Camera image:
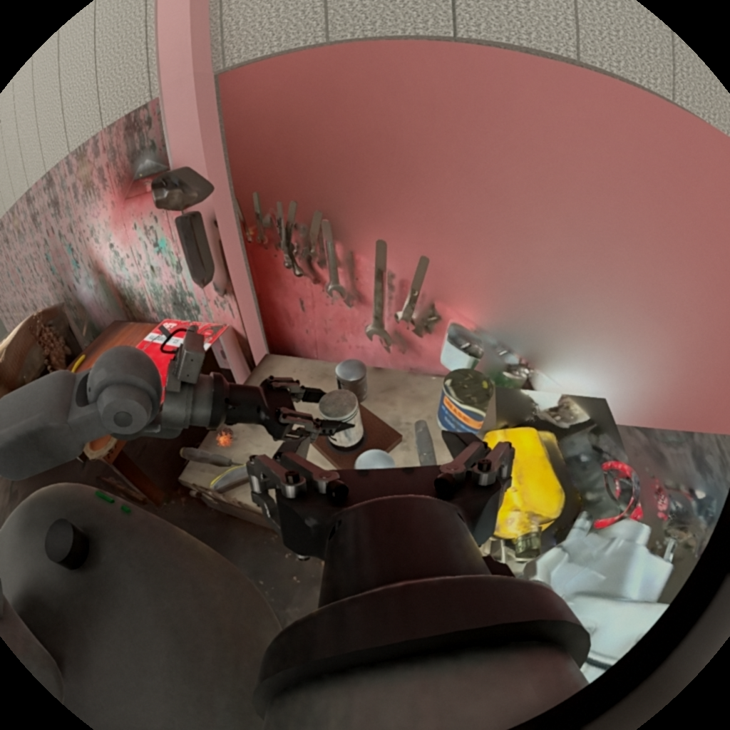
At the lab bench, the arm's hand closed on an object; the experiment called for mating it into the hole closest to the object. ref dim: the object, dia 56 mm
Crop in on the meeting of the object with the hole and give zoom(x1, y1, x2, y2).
zoom(300, 370, 400, 470)
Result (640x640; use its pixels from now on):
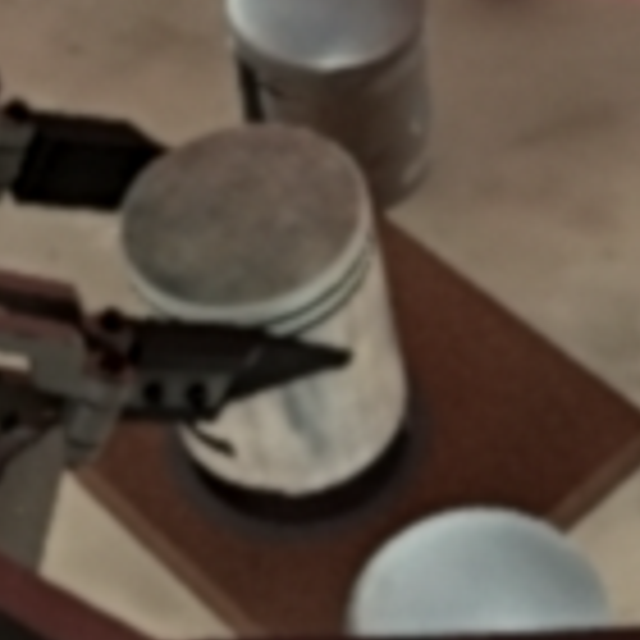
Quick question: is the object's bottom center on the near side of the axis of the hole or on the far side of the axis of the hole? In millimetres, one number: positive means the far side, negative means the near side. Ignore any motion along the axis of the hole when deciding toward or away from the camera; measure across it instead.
-16
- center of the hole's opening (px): x=298, y=431
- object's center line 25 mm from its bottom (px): x=274, y=336
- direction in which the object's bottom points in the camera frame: [0.11, 0.75, 0.65]
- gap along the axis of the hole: 36 mm
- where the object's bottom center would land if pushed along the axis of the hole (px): x=303, y=480
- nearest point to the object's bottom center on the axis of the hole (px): x=286, y=348
